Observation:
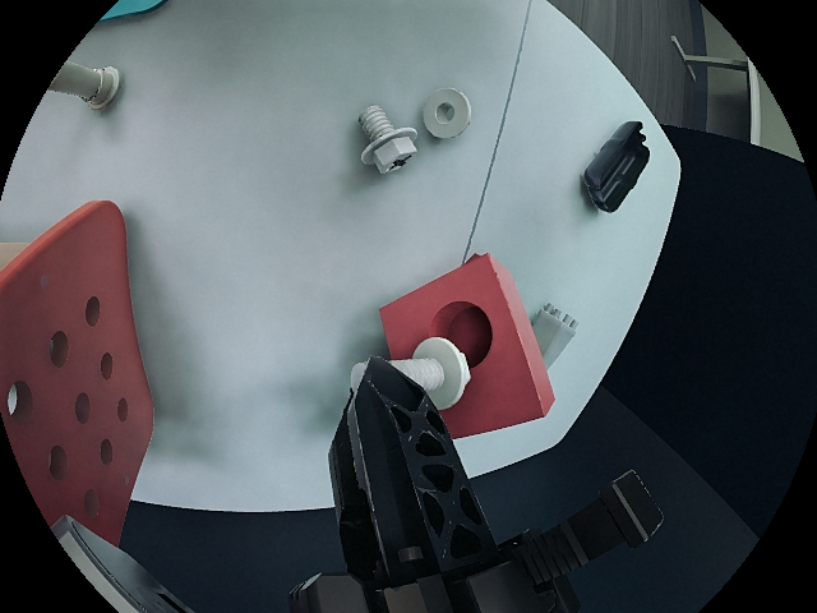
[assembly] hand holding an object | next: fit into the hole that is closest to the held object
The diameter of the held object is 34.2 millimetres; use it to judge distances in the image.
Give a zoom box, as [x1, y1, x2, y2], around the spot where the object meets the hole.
[300, 260, 540, 500]
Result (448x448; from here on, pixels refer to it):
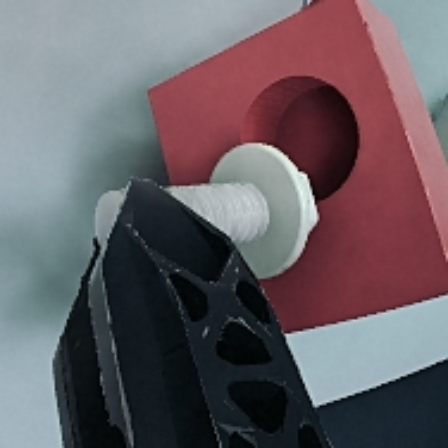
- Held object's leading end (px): x=284, y=207
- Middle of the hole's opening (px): x=296, y=140
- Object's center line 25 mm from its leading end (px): x=215, y=216
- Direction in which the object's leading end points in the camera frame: [0.75, 0.07, 0.65]
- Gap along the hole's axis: 5 mm
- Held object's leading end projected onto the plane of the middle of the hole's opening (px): x=292, y=206
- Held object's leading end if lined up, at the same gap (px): x=289, y=139

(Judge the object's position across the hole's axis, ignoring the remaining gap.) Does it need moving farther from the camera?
No.

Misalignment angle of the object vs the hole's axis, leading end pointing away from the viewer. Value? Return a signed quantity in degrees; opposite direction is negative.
-15

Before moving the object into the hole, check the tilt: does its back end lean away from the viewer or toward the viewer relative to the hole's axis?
Away
